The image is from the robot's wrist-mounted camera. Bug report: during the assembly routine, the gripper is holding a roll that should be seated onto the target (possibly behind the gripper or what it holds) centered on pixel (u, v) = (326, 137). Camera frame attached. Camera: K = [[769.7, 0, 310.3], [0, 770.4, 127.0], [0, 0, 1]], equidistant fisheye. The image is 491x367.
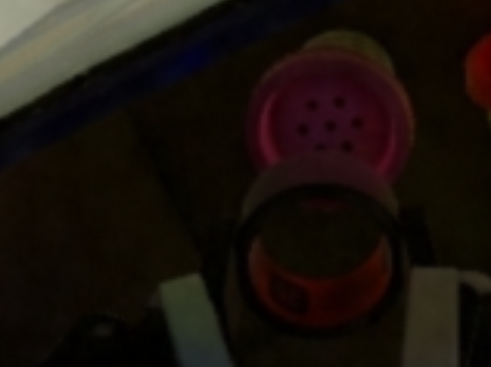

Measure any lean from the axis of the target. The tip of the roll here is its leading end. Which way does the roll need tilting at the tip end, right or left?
Right

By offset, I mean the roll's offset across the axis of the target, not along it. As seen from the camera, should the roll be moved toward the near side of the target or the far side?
near

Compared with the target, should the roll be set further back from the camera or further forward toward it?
Further forward

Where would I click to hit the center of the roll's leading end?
(320, 224)

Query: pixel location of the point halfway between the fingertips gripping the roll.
(320, 236)

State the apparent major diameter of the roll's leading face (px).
158 px

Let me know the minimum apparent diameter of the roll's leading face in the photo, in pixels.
144 px

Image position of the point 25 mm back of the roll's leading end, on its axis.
(320, 263)

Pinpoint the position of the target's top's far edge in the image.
(308, 208)

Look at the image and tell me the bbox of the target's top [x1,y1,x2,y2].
[245, 57, 410, 211]

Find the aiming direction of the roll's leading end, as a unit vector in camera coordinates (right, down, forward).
[0.01, -0.29, 0.96]

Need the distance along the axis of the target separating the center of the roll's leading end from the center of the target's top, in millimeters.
16.1 mm

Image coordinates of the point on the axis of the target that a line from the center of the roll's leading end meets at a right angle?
(320, 159)

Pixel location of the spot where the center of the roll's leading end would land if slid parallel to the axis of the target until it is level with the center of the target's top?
(326, 199)

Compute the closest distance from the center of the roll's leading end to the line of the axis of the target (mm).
20.5 mm

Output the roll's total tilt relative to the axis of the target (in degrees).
8°
